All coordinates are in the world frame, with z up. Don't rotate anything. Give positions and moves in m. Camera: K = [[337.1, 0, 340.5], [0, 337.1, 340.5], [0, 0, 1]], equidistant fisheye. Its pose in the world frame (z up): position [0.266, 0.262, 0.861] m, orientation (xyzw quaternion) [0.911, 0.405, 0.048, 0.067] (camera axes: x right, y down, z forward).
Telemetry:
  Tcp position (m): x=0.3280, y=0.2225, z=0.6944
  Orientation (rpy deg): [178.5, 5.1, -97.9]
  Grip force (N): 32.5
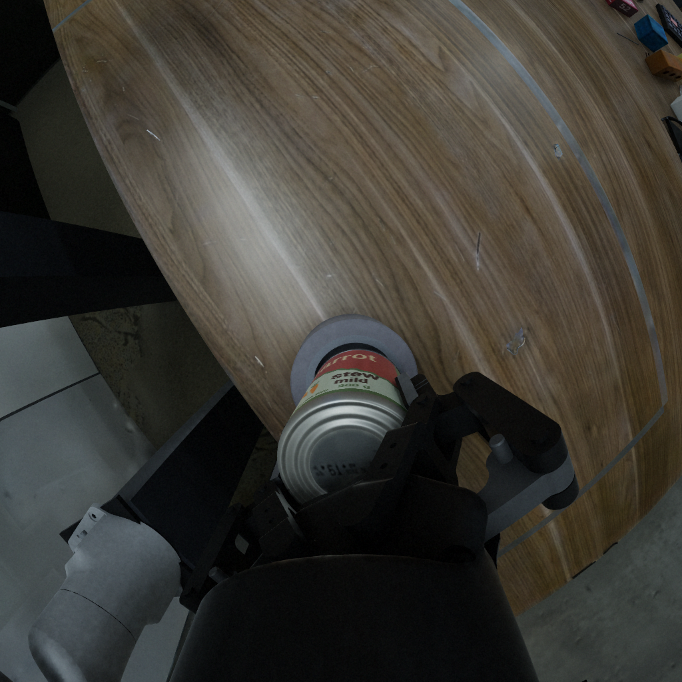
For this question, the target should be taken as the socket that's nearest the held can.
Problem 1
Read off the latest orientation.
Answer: [178.5, 5.1, -97.9]
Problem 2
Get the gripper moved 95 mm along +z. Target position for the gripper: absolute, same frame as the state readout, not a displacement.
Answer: x=0.3280, y=0.2225, z=0.7894
